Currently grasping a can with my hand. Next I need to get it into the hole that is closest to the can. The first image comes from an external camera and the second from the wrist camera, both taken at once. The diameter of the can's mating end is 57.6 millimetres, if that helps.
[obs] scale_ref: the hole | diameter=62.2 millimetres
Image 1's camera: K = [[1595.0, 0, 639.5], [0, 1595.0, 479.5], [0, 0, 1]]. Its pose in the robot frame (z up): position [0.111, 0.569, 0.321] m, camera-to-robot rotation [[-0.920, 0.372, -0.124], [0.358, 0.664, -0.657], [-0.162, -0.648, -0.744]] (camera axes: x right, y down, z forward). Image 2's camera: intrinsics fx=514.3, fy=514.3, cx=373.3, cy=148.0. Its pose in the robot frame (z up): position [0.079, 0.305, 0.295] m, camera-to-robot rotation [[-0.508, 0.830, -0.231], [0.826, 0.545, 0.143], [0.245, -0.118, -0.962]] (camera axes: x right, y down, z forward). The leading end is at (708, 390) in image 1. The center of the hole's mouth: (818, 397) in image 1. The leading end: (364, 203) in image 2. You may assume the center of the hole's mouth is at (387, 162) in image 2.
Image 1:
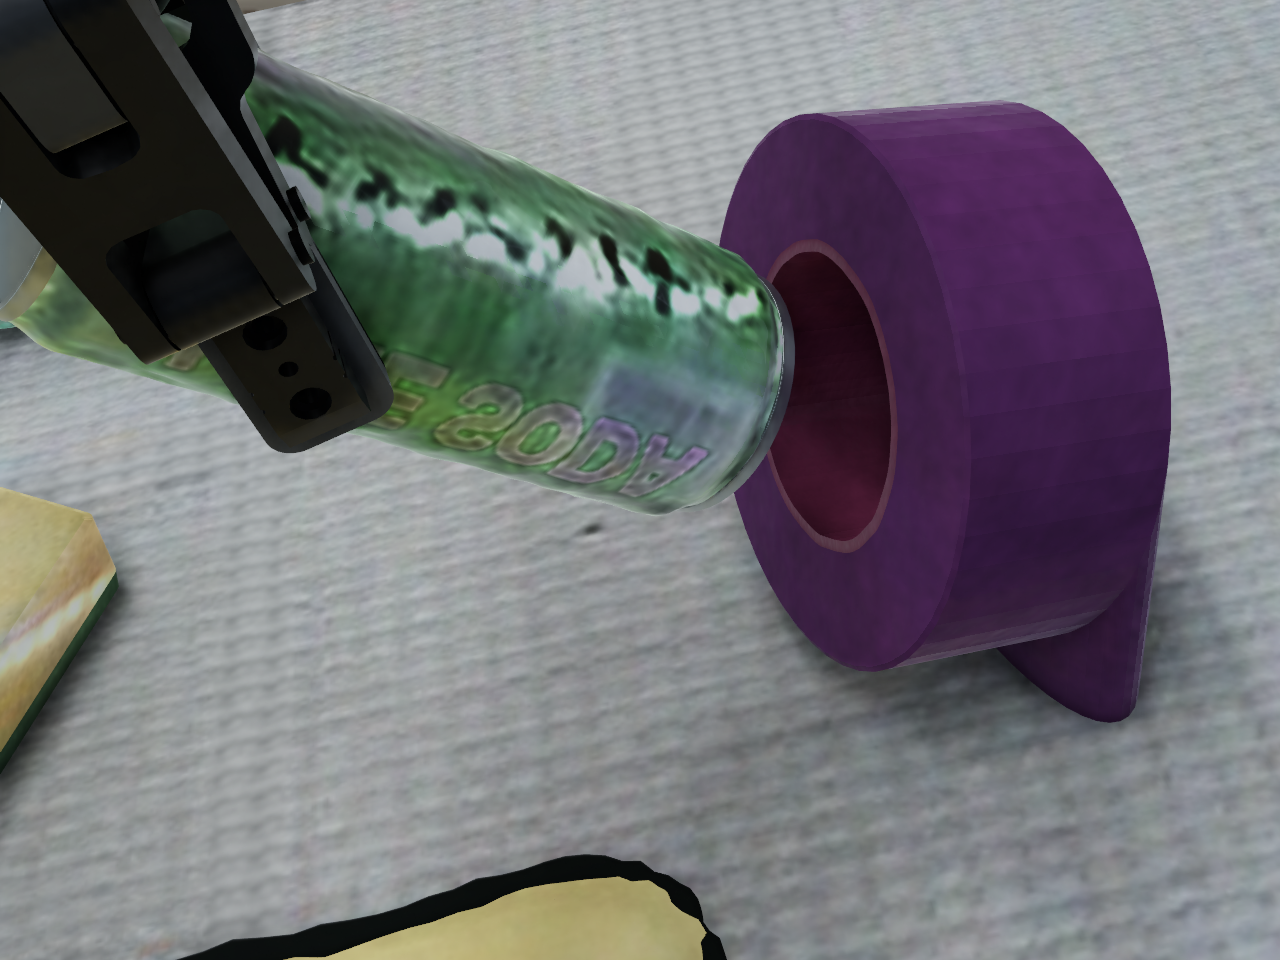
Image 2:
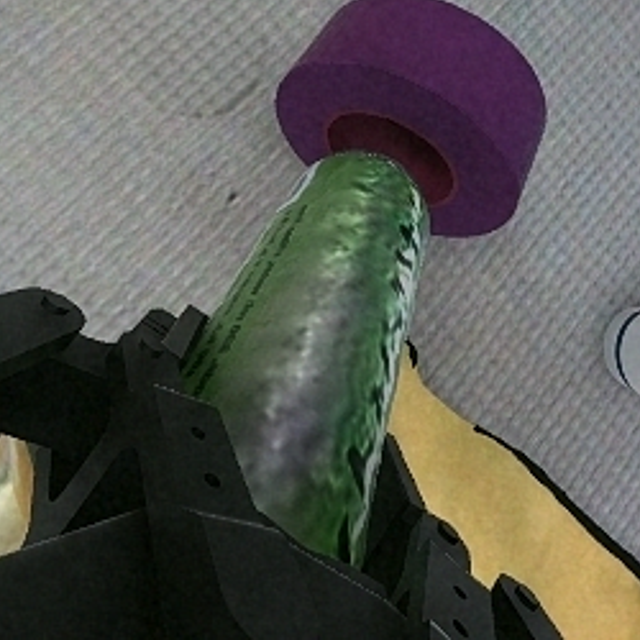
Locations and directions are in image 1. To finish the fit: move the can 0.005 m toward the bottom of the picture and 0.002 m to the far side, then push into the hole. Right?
No. Tilt the can's tail end 20.7 degrees toward the bottom of the picture and 18.7 degrees to the far side, pivoting on its leading end. Then make that move, and push it straight in.
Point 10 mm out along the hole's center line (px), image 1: (776, 403)
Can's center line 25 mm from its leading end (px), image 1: (613, 357)
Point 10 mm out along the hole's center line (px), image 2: (378, 179)
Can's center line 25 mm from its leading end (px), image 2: (348, 240)
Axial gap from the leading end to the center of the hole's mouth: 0.026 m
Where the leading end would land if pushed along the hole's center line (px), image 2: (390, 156)
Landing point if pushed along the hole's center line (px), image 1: (821, 375)
